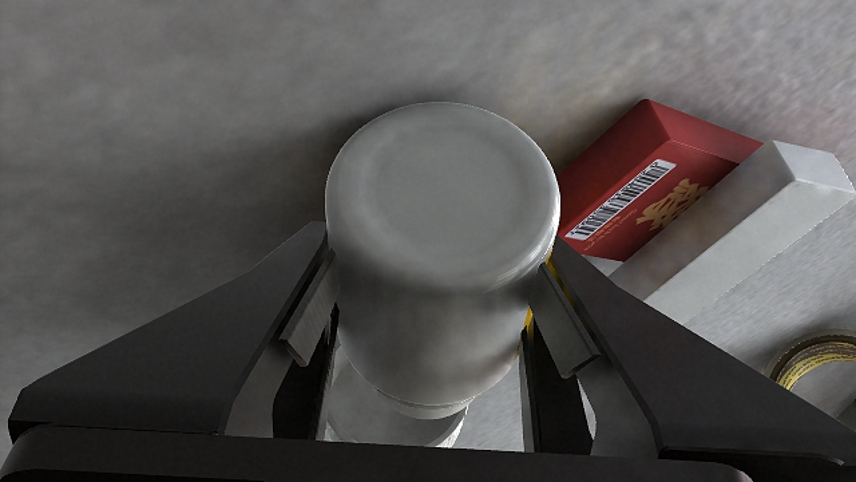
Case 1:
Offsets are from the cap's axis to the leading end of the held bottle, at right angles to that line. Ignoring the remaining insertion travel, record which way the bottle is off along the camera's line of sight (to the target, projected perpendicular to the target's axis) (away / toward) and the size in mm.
Away, 2.5 mm
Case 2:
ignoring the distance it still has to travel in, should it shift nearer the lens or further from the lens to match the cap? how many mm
nearer the lens, 2.5 mm
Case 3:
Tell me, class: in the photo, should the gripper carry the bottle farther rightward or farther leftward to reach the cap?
It should carry it farther leftward.
